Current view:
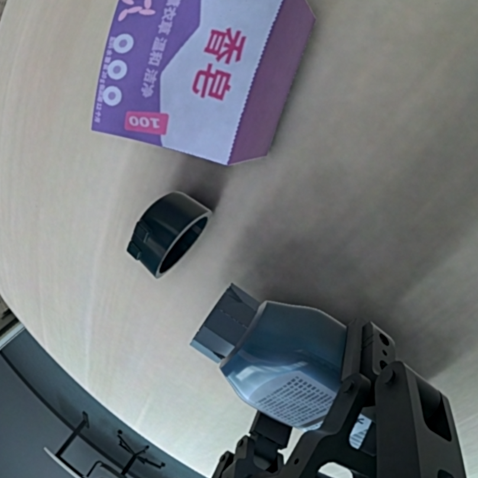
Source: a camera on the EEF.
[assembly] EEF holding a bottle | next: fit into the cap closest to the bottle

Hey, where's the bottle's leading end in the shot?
[210, 313]
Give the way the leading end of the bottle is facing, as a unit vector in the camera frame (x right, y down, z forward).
[-0.79, -0.59, -0.16]
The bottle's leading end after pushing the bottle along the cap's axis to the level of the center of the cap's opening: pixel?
[161, 271]
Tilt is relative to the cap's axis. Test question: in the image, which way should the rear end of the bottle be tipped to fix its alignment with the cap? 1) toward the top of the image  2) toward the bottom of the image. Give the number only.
2
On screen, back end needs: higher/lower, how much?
Lower, 4°
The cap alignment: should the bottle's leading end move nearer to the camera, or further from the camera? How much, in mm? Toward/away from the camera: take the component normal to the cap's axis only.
Unclear from this view: probably between 3.0 mm nearer and 7.0 mm further. A closer look or another angle would help.
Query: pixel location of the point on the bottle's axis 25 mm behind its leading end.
[253, 343]
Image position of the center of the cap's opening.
[183, 245]
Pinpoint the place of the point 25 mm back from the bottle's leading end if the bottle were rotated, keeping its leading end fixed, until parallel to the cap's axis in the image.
[251, 346]
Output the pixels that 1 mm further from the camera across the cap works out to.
0.4
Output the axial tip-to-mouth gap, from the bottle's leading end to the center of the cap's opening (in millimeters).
30.1
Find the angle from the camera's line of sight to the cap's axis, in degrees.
78
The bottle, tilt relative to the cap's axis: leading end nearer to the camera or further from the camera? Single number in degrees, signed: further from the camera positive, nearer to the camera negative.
-1
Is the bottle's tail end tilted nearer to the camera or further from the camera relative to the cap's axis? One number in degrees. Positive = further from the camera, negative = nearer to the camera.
1
